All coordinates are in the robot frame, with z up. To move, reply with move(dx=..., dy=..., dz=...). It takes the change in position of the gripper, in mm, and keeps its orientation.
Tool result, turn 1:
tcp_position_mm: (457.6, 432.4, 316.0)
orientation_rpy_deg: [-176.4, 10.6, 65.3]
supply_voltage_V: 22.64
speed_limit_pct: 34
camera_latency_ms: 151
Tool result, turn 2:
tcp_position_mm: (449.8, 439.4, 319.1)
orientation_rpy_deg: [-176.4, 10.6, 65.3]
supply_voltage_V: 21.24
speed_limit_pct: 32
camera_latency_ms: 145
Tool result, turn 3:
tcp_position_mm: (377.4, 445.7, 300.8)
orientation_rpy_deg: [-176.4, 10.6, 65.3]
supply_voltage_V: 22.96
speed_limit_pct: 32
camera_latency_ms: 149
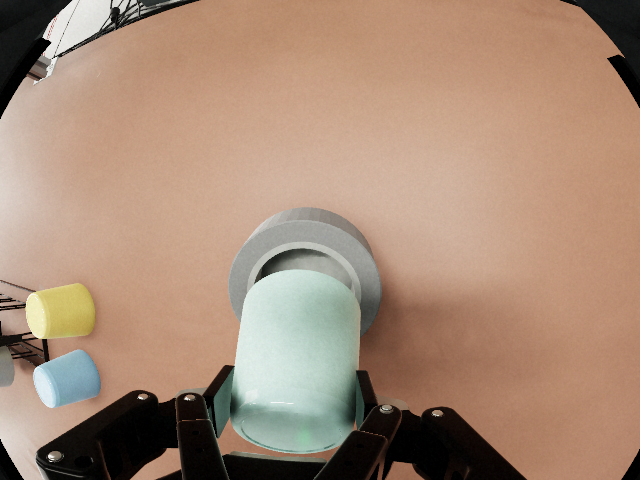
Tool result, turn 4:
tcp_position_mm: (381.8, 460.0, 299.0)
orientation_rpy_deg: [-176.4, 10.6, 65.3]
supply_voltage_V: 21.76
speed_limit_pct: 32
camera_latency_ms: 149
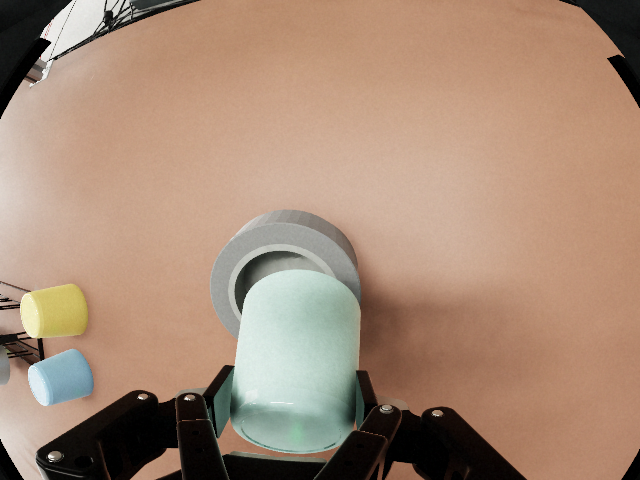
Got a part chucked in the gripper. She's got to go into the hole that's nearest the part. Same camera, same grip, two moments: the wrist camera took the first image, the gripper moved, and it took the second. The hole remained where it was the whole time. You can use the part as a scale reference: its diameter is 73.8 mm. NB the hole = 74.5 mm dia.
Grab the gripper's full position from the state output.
(381.8, 460.0, 299.0)

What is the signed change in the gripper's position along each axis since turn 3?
(4.4, 14.3, -1.8)

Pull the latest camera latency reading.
149 ms

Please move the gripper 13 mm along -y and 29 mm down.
move(dx=0.0, dy=-13.0, dz=-29.0)
